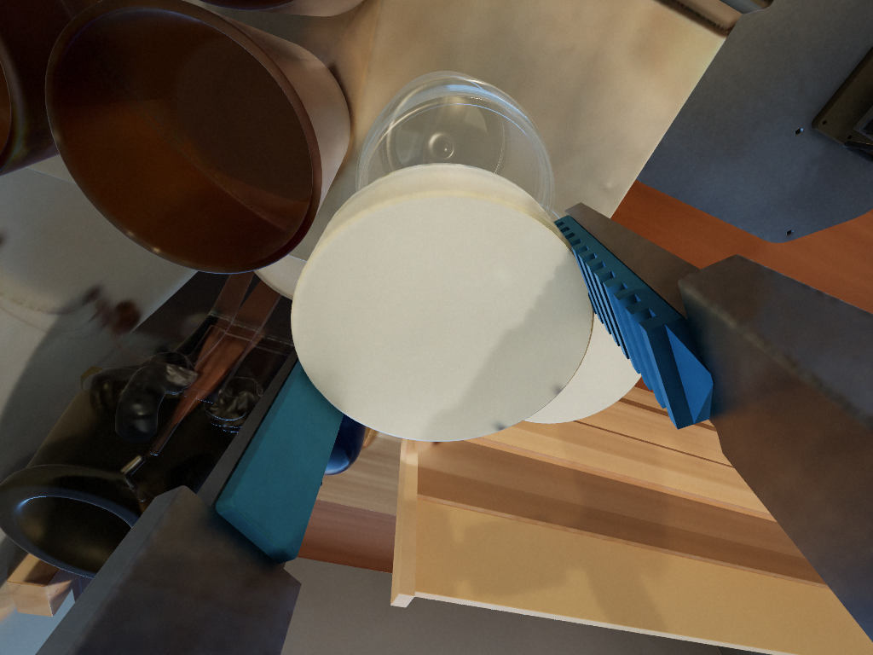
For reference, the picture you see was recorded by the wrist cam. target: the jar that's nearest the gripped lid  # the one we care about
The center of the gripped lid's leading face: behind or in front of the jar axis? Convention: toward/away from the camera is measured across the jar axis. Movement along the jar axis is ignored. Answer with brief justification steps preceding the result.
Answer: Leading end at (440, 293), jar at (456, 208)
Gap along the axis ≈ 26.1 mm
Pushed straight on, it lands at (437, 251)
Its miss has a component of 40.8 px away from the viewer
Scale that way ≈ 3.31 px/mm
Offset = 40.8 / 3.31 = 12.3 mm
Answer: Behind

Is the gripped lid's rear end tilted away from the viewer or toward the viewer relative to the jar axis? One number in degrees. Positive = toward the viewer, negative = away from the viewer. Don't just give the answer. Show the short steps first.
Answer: If it were straight, the gripped lid would be seen about 29° from end-on
It's seen about 29° from end-on
Its rear end leans 29 - 29 = 0°
Answer: 0

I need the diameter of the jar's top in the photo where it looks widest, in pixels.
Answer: 203 px

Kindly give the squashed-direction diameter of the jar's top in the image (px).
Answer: 194 px

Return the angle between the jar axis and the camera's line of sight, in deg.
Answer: 18°

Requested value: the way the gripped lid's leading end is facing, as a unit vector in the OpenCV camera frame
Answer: [-0.03, -0.56, 0.83]
